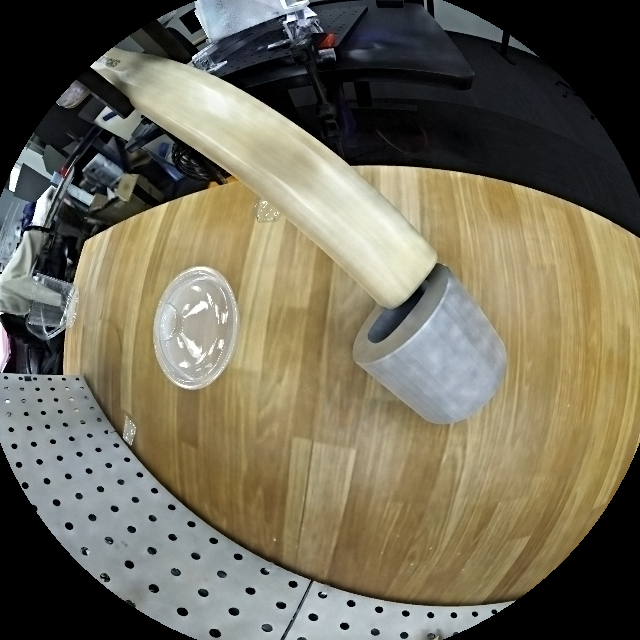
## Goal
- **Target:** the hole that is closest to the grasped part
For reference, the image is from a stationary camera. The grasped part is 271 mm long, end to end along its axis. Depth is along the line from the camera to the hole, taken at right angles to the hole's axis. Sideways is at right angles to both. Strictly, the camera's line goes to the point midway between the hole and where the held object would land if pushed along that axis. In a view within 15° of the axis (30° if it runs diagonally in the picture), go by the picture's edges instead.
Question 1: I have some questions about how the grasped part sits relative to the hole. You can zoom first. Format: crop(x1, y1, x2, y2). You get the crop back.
crop(230, 110, 520, 400)
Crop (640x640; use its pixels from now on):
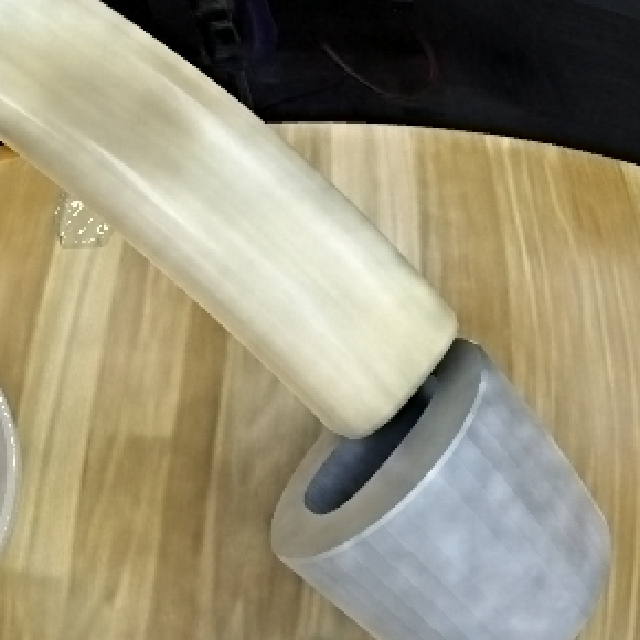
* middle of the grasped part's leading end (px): (397, 377)
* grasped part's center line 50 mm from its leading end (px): (161, 153)
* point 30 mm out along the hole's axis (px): (222, 306)
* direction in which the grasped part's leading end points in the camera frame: [0.74, 0.63, 0.23]
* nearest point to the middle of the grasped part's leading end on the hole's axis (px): (358, 431)
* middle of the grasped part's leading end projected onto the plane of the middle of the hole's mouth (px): (406, 387)

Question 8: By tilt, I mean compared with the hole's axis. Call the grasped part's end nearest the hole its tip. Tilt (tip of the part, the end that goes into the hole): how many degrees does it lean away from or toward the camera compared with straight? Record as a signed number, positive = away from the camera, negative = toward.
5°

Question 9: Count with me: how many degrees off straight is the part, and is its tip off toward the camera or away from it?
5 degrees, away from the camera.
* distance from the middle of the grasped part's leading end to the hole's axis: 11.5 mm
